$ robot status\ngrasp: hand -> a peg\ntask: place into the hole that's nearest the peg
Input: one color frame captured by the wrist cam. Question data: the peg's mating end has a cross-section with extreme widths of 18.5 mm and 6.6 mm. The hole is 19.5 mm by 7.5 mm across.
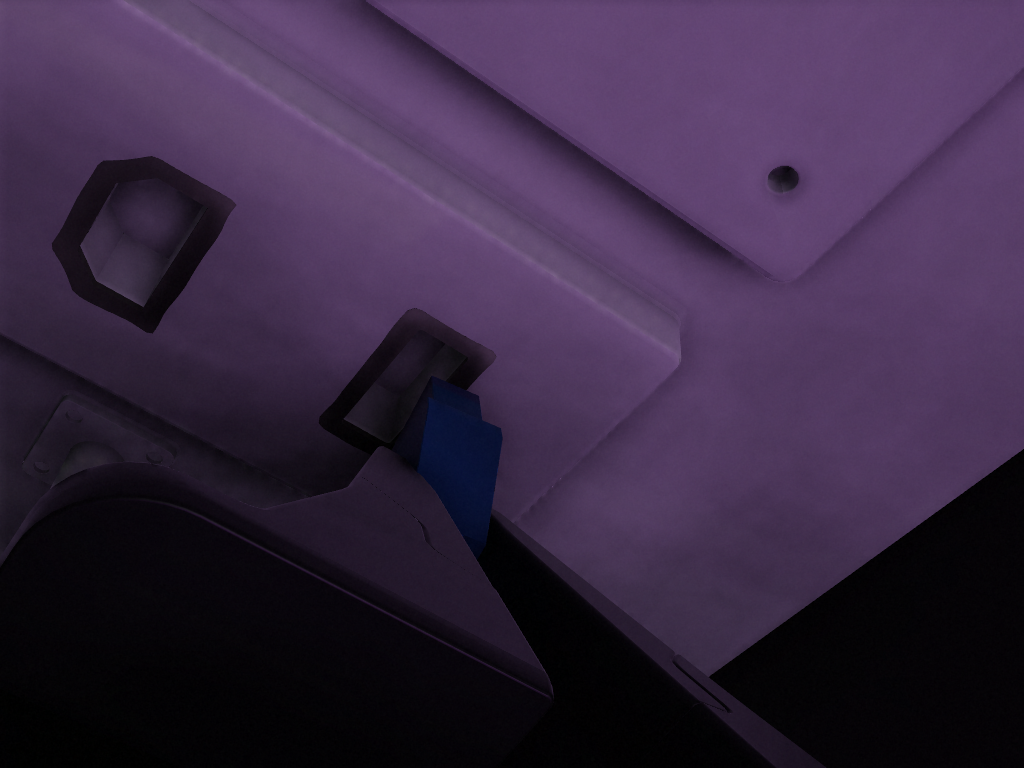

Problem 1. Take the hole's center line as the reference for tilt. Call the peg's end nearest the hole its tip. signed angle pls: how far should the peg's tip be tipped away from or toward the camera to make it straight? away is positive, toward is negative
-14.1°

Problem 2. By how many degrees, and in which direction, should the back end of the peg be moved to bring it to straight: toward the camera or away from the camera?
14.1°, away from the camera

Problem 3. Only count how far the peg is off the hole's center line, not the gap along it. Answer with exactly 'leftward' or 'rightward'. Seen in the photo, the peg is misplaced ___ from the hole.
rightward

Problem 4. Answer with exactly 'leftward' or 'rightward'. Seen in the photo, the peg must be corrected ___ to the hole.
leftward

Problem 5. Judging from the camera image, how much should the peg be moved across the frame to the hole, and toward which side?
4 mm toward the left

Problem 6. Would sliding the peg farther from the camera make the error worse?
Yes

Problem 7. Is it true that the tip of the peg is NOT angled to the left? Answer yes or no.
no

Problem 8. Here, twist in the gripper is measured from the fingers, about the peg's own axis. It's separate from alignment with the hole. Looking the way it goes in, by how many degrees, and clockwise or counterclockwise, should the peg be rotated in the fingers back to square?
It should be rotated 8.4° clockwise back to square.

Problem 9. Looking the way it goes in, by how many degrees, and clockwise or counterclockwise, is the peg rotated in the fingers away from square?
It's rotated 8.4° counterclockwise away from square.

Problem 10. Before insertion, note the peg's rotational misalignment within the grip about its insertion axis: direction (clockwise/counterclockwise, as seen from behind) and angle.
Counterclockwise, 8.4°

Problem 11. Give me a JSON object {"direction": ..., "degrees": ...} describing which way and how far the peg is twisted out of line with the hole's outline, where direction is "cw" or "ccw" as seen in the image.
{"direction": "ccw", "degrees": 7.9}

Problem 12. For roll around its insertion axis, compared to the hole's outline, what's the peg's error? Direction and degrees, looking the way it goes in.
Counterclockwise 7.9°

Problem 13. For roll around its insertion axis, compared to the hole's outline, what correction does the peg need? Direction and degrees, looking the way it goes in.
Clockwise 7.9°
